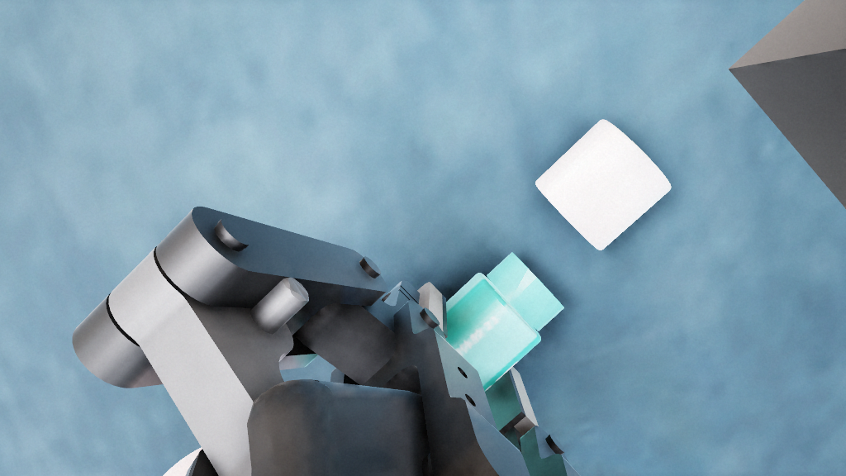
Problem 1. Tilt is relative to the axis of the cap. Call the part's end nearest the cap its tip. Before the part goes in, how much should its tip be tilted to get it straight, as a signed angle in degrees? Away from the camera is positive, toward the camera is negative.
-8.9°
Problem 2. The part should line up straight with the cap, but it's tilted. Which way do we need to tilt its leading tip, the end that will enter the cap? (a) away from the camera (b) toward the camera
b
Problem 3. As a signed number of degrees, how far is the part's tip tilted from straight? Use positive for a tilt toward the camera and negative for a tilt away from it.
-8.9°
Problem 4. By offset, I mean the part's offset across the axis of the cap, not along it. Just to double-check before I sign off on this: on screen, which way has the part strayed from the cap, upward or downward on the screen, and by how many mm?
Downward, 7.3 mm
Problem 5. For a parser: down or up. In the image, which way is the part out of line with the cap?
down
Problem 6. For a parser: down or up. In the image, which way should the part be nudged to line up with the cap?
up
